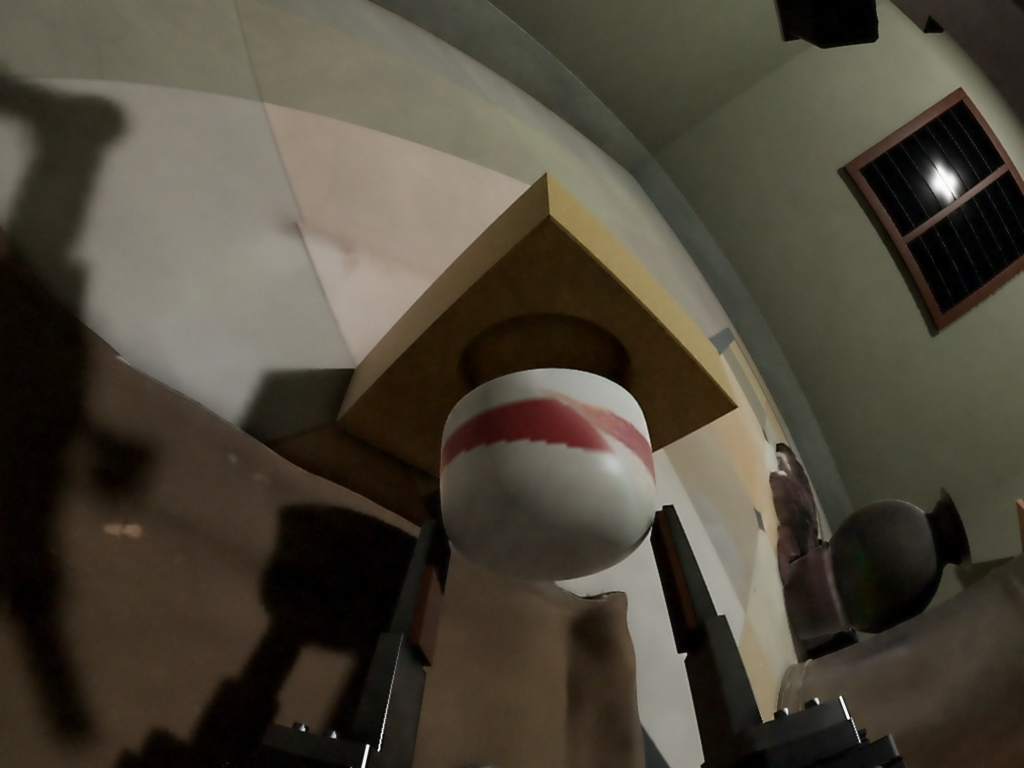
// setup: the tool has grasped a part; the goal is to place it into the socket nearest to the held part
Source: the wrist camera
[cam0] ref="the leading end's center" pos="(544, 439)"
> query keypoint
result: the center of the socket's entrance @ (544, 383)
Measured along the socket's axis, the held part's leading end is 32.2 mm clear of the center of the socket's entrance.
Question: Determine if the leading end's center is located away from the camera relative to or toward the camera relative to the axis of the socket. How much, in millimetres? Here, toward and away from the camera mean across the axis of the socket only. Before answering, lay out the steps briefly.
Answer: Leading end at (544, 439), socket at (544, 383)
Gap along the axis ≈ 32.2 mm
Pushed straight in, it lands at (544, 378)
Its miss has a component of 5.2 px toward the camera
Scale that way ≈ 1.59 px/mm
Offset = 5.2 / 1.59 = 3.3 mm
So: Toward, 3.3 mm

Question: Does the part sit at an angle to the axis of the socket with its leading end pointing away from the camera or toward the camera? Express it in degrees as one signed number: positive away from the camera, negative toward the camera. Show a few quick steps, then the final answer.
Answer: If it were straight, the part would be seen about 54° from end-on
It's seen about 54° from end-on
Its back end leans 54 - 54 = 0°
So: 0

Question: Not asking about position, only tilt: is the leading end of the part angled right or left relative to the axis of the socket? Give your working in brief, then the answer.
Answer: Leading end at (544, 439)
50 mm back along its center line: (553, 562)
If it were straight, that would be at (544, 562)
The difference has a component of 8.8 px right
At about 3.1 px/mm, that's 8.8 / 3.1 = 2.8 mm
Its back end leans asin(2.8 / 50) = 3° that way, so its leading end points left
So: Left
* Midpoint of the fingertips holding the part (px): (549, 534)
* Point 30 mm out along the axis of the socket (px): (544, 439)
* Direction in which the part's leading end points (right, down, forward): [-0.01, -0.72, 0.69]
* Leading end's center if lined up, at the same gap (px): (544, 444)
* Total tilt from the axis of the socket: 3 degrees
